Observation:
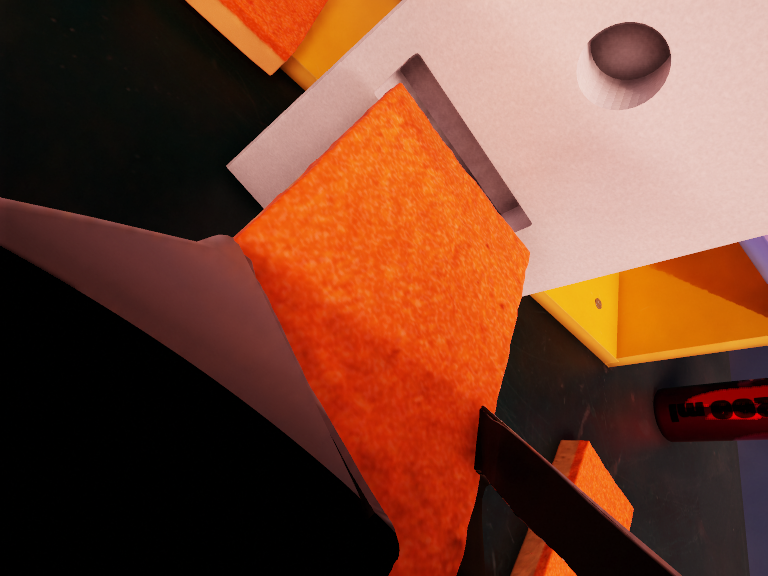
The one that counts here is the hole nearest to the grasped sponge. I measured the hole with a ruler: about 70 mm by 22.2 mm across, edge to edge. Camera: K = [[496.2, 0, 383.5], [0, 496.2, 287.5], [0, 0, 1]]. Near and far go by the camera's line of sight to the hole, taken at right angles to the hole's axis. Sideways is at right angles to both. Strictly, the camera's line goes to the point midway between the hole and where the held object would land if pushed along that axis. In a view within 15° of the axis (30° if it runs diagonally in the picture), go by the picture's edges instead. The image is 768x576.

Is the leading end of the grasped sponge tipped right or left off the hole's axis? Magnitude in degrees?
left, 2°
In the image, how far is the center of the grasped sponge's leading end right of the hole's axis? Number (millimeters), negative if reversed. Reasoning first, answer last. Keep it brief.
Leading end at [446, 189], hole at [454, 159]
Gap along the axis ≈ 15.9 mm
Pushed straight in, it lands at [463, 164]
Its miss has a component of 9.9 px right
Scale that way ≈ 2.93 px/mm
Offset = 9.9 / 2.93 = 3.4 mm
Answer: +3.4
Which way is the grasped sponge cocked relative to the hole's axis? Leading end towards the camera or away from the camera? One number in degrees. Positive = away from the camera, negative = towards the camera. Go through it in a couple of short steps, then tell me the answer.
Leading end at [446, 189]
50 mm back along its center line: [396, 279]
If it were straight, that would be at [377, 291]
The difference has a component of 19.0 px towards the camera
At about 2.43 px/mm, that's 19.0 / 2.43 = 7.8 mm
Its tail end leans asin(7.8 / 50) = 9° that way, so its leading end points away from the camera
Answer: +9
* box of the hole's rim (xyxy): [371, 52, 535, 245]
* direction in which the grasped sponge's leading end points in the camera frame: [0.34, -0.59, 0.73]
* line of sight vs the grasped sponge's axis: 30°
